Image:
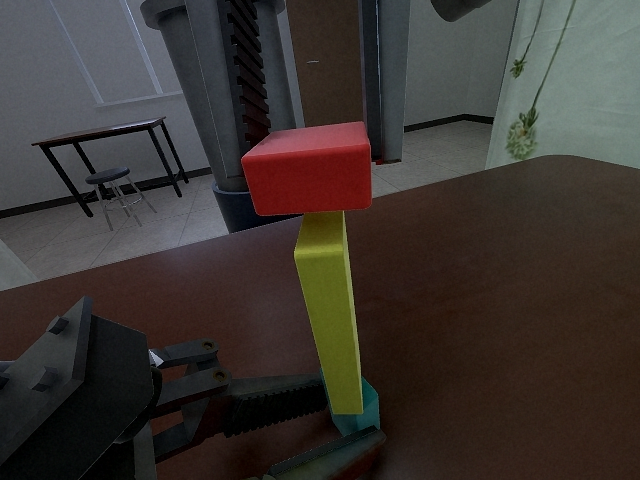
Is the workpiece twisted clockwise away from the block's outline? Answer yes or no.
Yes

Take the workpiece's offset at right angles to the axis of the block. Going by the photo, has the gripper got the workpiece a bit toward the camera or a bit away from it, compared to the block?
A bit away from the camera, 3 mm.

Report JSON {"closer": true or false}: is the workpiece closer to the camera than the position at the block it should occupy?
{"closer": false}
